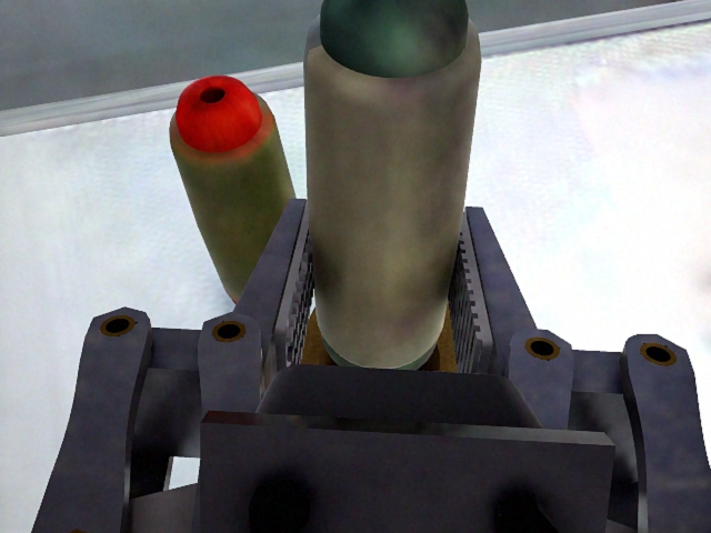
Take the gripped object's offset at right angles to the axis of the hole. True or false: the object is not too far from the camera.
False
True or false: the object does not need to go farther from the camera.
True
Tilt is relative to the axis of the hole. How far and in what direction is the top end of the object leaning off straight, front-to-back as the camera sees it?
6° away from the camera
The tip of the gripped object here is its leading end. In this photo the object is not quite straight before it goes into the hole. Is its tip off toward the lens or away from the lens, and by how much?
Toward the lens, 6°
